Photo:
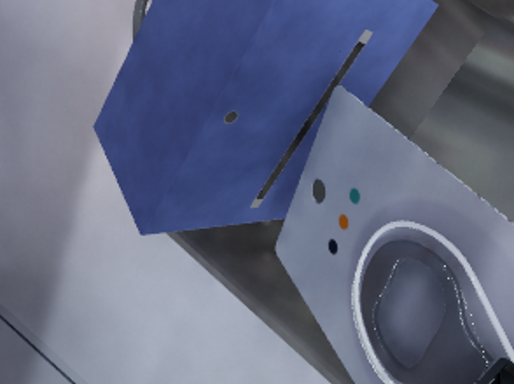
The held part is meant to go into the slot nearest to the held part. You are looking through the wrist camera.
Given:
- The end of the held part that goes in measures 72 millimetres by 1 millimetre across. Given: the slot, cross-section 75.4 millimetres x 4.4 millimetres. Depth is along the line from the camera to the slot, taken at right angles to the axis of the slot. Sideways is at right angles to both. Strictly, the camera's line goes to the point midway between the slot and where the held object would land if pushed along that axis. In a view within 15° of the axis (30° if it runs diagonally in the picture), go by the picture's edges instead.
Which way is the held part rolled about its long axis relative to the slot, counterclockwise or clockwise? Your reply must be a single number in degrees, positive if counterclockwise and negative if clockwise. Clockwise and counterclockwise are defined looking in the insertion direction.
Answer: 10
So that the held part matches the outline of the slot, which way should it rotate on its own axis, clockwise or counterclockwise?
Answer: Clockwise
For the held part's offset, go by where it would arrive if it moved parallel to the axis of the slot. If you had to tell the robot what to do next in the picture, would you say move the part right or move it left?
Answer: I'd say move it right.
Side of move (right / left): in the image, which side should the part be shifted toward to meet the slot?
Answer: Right
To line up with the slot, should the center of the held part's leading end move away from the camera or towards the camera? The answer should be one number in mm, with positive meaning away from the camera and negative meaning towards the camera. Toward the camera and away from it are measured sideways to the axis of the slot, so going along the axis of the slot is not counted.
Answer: -1
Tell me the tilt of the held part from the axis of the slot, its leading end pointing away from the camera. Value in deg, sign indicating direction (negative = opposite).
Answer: 13
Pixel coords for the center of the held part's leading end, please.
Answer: (303, 172)
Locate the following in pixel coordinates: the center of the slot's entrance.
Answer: (306, 126)
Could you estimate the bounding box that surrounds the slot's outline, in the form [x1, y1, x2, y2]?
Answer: [254, 41, 365, 199]
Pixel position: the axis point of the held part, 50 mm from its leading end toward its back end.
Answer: (389, 278)
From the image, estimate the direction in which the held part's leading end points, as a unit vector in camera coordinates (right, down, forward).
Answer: [-0.50, -0.45, 0.74]
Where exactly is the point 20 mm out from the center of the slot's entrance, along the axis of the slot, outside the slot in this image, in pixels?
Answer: (338, 161)
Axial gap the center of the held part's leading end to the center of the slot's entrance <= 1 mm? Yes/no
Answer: No
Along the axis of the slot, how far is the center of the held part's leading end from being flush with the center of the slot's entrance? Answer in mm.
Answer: 13 mm
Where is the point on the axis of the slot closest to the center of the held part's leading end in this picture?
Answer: (327, 149)
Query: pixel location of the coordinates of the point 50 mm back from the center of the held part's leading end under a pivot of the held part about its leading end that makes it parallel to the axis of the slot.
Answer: (397, 289)
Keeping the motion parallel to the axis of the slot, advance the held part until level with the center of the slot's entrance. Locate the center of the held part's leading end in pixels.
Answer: (284, 148)
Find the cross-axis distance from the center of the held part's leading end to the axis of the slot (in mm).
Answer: 12 mm
